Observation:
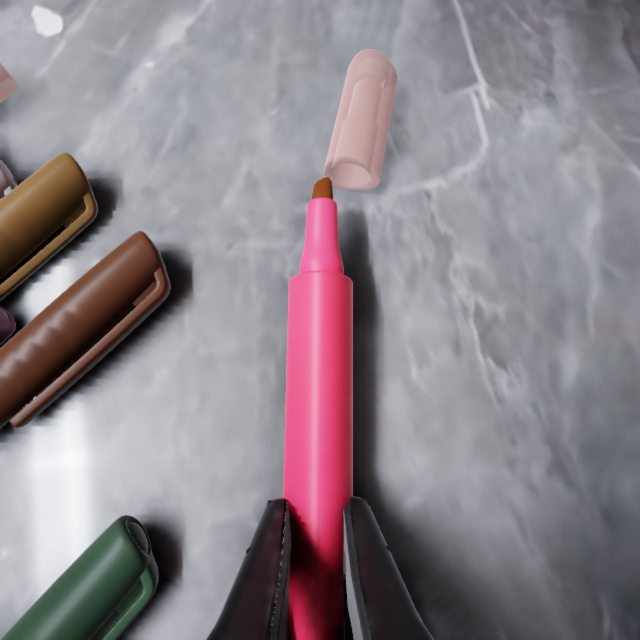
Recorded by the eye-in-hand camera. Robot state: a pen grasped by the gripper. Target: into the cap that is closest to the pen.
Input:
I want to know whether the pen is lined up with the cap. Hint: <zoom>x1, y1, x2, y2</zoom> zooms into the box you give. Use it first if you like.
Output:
<zoom>210, 80, 450, 320</zoom>
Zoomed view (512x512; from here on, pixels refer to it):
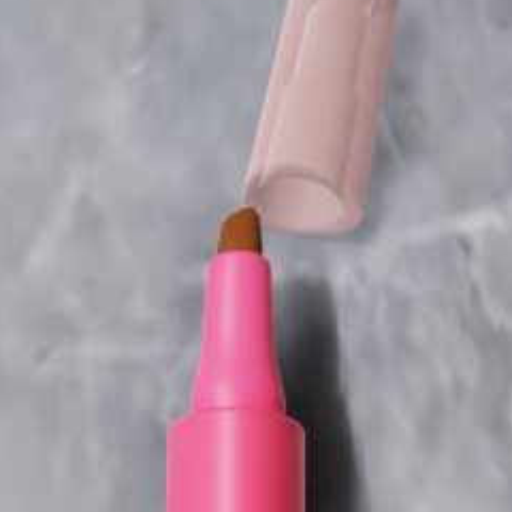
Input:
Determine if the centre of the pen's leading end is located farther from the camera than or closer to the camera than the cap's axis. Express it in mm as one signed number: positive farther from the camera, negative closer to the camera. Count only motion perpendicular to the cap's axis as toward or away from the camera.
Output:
-9.0
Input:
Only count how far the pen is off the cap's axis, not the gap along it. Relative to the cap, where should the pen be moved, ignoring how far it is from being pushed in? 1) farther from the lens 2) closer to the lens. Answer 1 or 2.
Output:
1
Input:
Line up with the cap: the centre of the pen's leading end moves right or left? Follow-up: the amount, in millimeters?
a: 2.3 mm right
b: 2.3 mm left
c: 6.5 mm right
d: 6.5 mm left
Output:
c
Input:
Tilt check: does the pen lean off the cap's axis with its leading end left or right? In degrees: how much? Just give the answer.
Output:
11° left
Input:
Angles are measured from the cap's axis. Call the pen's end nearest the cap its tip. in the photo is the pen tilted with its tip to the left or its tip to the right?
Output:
left
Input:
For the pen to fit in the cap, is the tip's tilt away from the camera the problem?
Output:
No
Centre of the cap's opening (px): (298,204)
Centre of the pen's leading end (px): (244,206)
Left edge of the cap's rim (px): (257,195)
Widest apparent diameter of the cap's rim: 83 px
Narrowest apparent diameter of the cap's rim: 47 px
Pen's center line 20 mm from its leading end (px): (242,371)
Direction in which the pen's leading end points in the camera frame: [0.01, -0.98, 0.18]
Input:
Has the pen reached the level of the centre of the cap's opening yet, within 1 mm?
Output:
No
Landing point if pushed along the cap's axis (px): (256,150)
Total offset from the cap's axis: 11.1 mm
